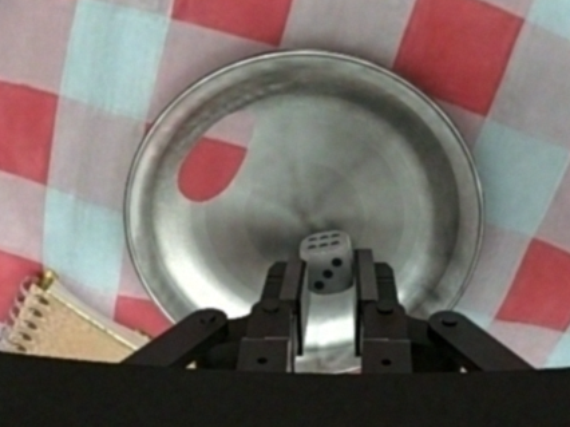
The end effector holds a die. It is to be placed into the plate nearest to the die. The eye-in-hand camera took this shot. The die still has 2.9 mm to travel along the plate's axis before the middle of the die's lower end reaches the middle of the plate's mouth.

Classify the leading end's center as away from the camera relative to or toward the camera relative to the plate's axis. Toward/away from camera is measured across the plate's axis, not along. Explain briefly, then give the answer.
Leading end at (329, 251), plate at (302, 232)
Gap along the axis ≈ 2.9 mm
Pushed straight in, it lands at (329, 248)
Its miss has a component of 14.0 px away from the camera
Scale that way ≈ 2.4 px/mm
Offset = 14.0 / 2.4 = 5.8 mm
=> away
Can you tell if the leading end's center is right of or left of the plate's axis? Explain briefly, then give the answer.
Leading end at (329, 251), plate at (302, 232)
Gap along the axis ≈ 2.9 mm
Pushed straight in, it lands at (329, 248)
Its miss has a component of 27.7 px right
Scale that way ≈ 2.67 px/mm
Offset = 27.7 / 2.67 = 10.4 mm
=> right
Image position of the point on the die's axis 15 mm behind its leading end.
(328, 271)
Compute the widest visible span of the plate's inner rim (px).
345 px
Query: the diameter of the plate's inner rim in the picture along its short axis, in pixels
312 px
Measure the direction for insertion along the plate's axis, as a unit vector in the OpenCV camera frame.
[0.01, -0.42, 0.91]
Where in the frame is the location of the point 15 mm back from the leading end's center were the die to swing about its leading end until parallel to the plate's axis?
(329, 271)
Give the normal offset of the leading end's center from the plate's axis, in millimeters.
11.9 mm
